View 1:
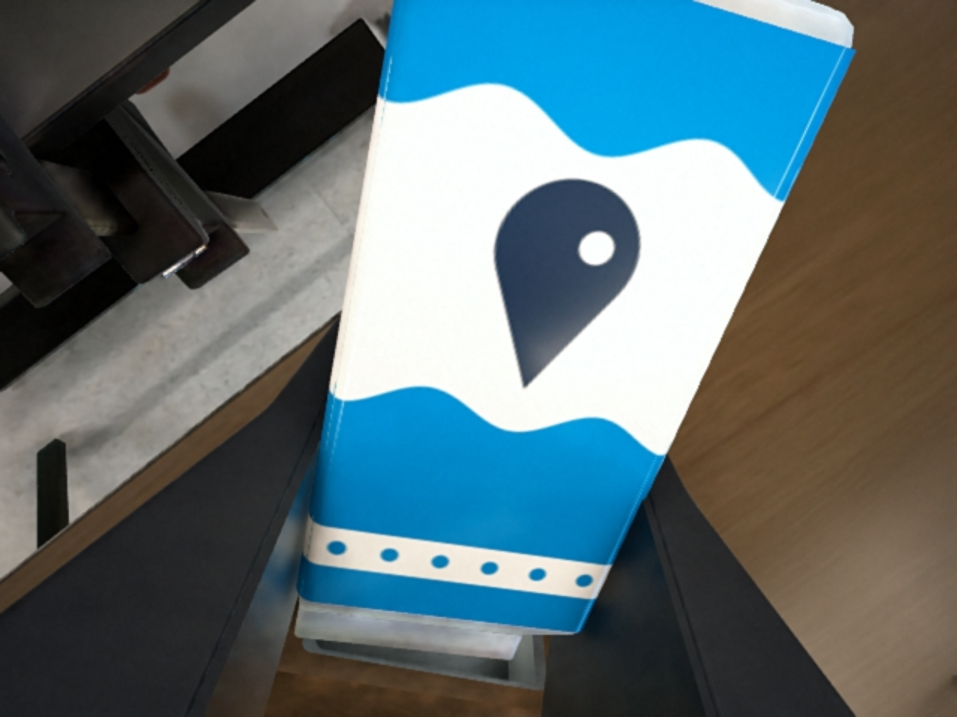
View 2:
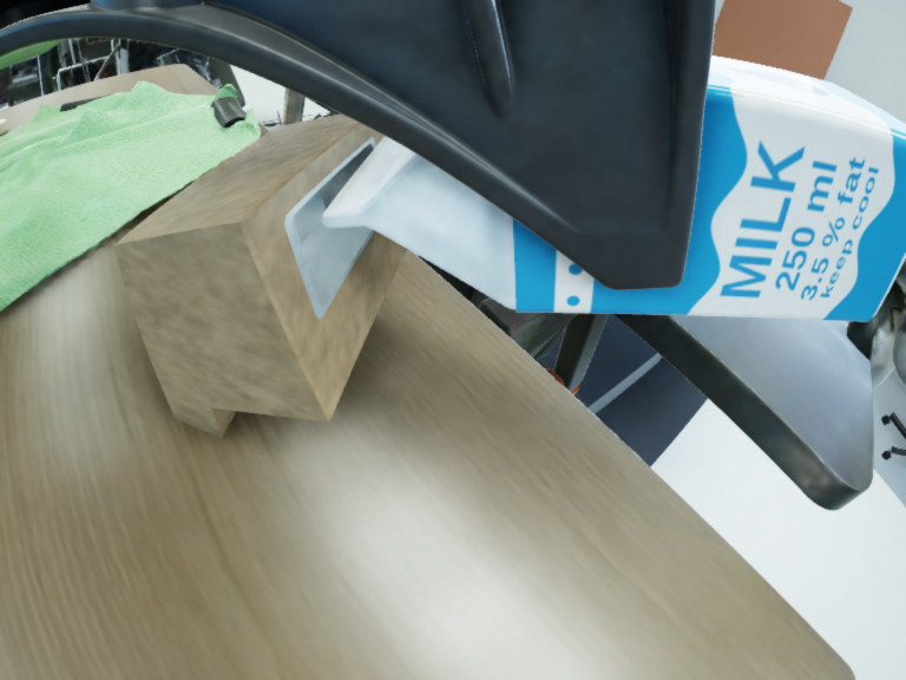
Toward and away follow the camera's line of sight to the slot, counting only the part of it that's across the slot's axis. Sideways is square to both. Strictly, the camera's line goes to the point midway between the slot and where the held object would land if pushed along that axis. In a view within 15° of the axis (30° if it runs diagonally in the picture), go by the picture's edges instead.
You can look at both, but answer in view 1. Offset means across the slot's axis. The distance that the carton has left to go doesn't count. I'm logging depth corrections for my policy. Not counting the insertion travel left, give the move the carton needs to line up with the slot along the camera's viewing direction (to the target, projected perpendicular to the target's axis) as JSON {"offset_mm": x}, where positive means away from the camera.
{"offset_mm": 7.2}
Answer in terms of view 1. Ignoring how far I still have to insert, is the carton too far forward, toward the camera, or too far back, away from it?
It's too far forward.
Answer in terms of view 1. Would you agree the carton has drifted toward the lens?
Yes
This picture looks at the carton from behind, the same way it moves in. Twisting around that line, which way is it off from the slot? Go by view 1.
Counterclockwise.
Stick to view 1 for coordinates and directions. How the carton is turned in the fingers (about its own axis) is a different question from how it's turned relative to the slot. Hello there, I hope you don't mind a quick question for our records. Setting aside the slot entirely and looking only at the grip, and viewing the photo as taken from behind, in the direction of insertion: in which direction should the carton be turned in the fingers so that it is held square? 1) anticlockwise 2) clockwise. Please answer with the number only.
2
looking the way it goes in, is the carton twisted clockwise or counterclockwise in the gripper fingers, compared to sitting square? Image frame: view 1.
counterclockwise
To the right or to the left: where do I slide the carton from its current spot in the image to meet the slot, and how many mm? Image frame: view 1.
To the right, 3.1 mm
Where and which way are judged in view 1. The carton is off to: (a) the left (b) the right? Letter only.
a
